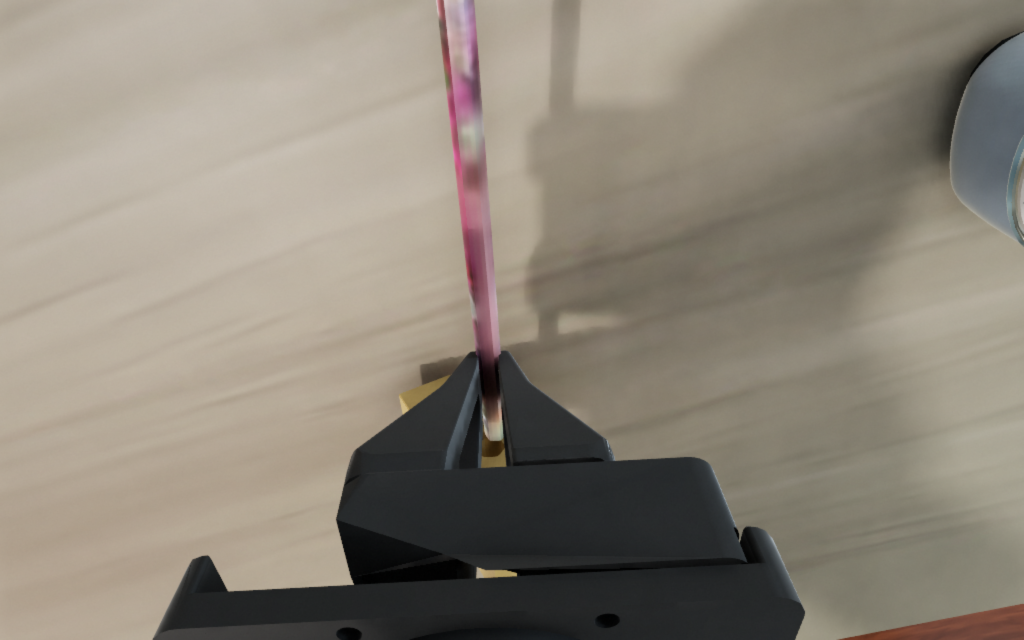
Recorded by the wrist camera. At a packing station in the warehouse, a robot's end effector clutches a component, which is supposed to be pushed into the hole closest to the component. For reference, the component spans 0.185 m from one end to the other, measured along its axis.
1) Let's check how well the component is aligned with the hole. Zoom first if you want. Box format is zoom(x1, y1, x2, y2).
zoom(450, 360, 570, 480)
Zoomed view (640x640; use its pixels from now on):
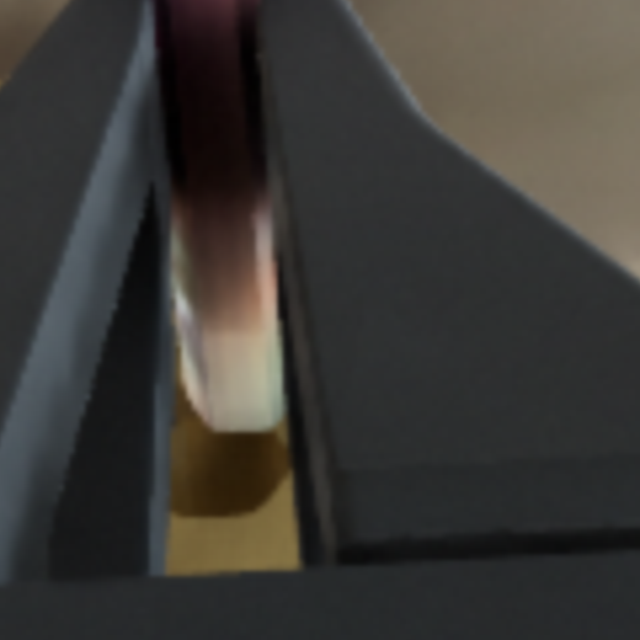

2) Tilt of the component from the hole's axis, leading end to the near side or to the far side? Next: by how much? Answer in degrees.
7° to the far side

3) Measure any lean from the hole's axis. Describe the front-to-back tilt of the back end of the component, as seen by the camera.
Leaning toward the camera

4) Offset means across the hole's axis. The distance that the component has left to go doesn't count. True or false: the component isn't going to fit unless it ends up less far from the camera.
True

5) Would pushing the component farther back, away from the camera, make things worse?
Yes

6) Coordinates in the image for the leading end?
[244, 394]

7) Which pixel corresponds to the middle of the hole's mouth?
[218, 465]

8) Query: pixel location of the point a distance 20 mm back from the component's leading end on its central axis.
[225, 187]

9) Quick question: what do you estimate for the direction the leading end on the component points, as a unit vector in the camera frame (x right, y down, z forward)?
[0.04, 0.76, 0.65]

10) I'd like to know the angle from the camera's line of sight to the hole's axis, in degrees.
44

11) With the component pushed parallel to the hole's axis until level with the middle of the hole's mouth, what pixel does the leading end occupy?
[247, 427]

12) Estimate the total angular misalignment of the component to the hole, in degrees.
7
